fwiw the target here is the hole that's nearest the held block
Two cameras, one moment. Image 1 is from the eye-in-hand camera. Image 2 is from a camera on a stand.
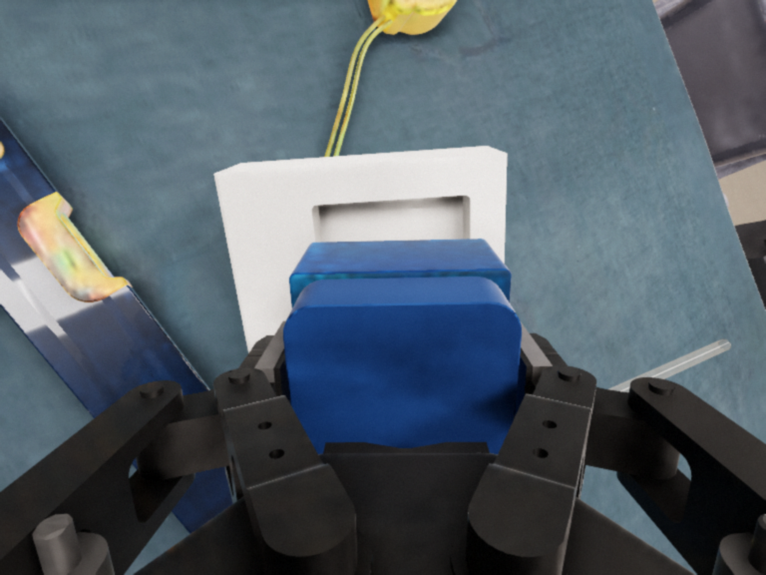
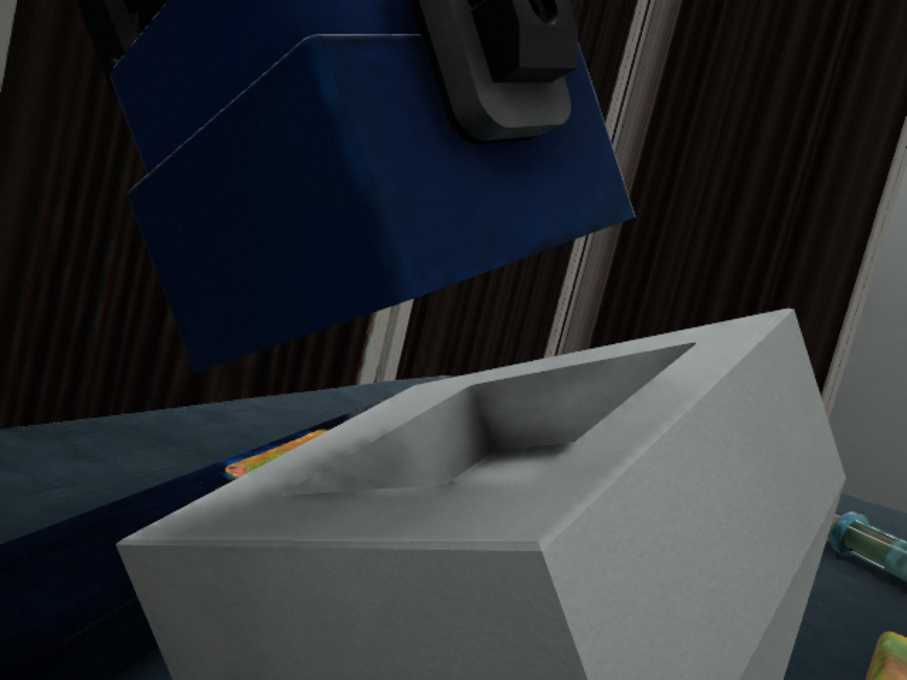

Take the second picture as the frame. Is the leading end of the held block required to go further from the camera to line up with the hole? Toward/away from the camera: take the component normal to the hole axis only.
yes
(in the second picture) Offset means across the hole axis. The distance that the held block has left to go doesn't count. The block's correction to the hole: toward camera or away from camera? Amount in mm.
Away from camera, 6.5 mm.
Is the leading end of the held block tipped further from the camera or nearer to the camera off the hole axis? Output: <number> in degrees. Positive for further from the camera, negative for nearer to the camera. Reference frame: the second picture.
-1
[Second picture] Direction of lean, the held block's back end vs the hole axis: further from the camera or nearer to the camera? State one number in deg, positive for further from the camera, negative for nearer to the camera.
1
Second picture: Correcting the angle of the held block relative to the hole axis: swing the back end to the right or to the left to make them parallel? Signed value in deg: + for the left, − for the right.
0
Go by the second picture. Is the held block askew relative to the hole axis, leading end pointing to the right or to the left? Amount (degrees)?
0°
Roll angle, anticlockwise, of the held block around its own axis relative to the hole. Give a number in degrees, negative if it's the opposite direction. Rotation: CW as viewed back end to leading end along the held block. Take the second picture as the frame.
-2
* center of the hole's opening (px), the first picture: (394, 275)
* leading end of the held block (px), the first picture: (398, 322)
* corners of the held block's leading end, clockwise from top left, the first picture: (308, 242), (487, 238), (479, 394), (320, 396)
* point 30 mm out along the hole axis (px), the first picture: (396, 303)
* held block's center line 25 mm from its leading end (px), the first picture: (400, 354)
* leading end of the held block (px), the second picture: (415, 295)
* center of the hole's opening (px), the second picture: (490, 417)
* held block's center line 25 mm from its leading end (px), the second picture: (369, 166)
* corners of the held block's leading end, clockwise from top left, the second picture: (191, 374), (420, 291), (640, 215), (404, 302)
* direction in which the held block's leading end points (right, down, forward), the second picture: [0.33, 0.94, 0.08]
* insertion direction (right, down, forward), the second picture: [0.34, 0.94, 0.10]
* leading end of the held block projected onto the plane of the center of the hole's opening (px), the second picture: (465, 434)
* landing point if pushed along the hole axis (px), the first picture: (396, 294)
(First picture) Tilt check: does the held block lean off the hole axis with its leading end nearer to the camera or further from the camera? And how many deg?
1° further
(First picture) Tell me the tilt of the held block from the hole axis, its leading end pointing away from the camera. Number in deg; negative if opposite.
1
